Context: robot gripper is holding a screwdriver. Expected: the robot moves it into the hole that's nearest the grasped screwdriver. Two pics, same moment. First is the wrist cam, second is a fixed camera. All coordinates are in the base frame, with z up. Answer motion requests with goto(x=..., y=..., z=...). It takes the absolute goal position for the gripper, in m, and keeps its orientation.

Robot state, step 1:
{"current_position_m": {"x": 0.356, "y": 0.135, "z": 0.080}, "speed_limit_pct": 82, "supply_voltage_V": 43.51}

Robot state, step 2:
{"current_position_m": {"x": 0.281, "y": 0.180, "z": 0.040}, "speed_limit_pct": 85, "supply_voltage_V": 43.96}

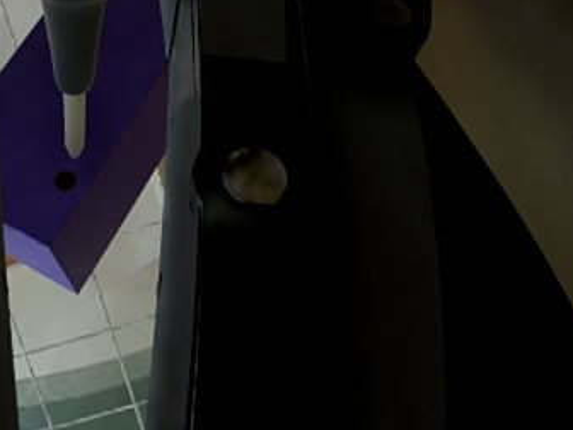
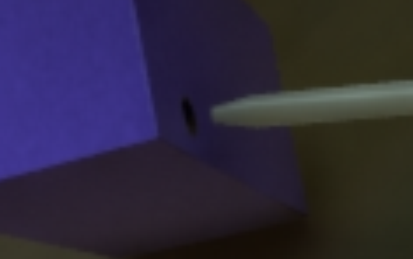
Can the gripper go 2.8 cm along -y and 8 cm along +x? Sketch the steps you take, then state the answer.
Now at {"x": 0.281, "y": 0.180, "z": 0.040}
Move by {"x": 0.080, "y": -0.028, "z": 0.000}
x: 0.281 + 0.080 = 0.361
y: 0.180 - 0.028 = 0.152
z: 0.040 + 0.000 = 0.040
So: goto(x=0.361, y=0.152, z=0.040)
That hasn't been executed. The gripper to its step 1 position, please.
goto(x=0.356, y=0.135, z=0.080)
